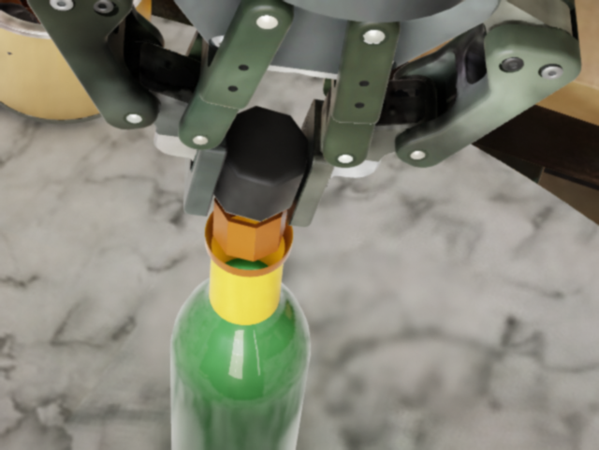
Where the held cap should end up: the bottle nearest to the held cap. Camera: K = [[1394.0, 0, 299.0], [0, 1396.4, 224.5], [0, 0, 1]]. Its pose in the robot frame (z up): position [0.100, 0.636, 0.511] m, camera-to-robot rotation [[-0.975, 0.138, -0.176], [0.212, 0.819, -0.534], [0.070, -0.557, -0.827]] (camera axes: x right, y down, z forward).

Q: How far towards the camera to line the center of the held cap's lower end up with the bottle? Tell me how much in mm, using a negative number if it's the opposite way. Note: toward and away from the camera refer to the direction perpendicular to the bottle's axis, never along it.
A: 0.3
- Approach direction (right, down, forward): [-0.07, 0.56, 0.83]
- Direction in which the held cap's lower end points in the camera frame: [-0.21, 0.50, 0.84]
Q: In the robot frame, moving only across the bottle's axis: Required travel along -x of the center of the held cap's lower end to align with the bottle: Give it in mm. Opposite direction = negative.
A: 0.3
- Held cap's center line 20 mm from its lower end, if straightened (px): x=254, y=142
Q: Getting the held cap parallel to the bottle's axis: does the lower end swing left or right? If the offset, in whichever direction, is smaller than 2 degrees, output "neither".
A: Right
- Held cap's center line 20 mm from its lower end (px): x=264, y=146
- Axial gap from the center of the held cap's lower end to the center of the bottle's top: 6.2 mm
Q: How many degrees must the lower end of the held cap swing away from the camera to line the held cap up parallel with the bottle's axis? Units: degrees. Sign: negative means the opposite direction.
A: -3
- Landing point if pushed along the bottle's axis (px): x=250, y=196
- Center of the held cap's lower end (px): x=251, y=183
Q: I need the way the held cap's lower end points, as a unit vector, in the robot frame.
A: [0.13, -0.08, -0.99]
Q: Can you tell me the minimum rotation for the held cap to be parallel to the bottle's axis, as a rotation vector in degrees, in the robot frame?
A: [5, 7, 0]
